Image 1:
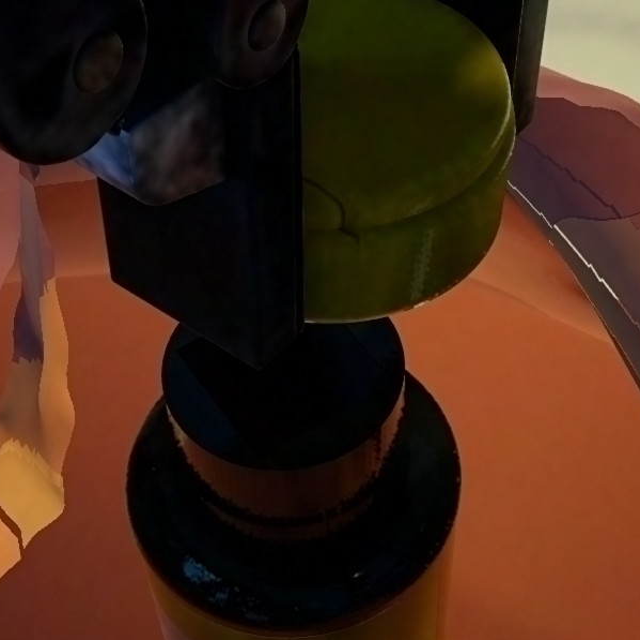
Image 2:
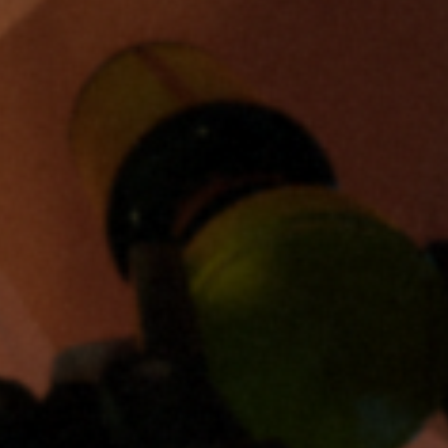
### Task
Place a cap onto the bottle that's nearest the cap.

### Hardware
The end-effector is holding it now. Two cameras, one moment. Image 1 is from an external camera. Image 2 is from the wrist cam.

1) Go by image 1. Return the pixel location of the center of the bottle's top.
(283, 365)
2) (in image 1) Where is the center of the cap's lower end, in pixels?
(329, 194)
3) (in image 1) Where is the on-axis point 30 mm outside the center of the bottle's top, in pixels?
(269, 217)
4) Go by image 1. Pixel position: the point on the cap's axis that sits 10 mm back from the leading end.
(329, 127)
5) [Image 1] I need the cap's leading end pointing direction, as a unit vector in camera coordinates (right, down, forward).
[-0.04, 0.69, 0.73]
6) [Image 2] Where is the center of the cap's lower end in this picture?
(296, 309)
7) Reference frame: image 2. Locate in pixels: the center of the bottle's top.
(259, 265)
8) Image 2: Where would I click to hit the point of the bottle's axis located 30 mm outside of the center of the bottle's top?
(309, 331)
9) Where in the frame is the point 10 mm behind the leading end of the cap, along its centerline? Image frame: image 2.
(310, 339)
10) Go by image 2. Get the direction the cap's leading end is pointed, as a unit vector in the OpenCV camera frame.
[-0.02, -0.33, 0.95]
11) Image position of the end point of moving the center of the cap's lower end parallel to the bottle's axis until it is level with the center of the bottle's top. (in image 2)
(240, 234)
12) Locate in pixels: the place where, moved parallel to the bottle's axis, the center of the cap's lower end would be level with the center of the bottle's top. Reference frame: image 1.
(337, 369)
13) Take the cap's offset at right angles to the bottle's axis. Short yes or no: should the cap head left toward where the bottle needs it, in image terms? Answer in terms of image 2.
No
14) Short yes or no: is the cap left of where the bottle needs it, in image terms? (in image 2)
Yes
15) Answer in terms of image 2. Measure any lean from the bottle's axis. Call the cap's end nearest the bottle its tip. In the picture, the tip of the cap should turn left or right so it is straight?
left
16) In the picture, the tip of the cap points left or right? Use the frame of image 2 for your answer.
right
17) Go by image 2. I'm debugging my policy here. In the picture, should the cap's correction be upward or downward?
Downward
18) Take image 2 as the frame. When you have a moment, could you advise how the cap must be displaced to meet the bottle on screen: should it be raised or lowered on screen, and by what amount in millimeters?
Lowered, 6.1 mm
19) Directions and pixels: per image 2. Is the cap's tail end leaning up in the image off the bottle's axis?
no
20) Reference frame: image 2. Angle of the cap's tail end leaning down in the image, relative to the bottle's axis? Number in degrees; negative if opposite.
2
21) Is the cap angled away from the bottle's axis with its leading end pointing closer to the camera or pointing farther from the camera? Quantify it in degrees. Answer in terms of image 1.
5 degrees closer
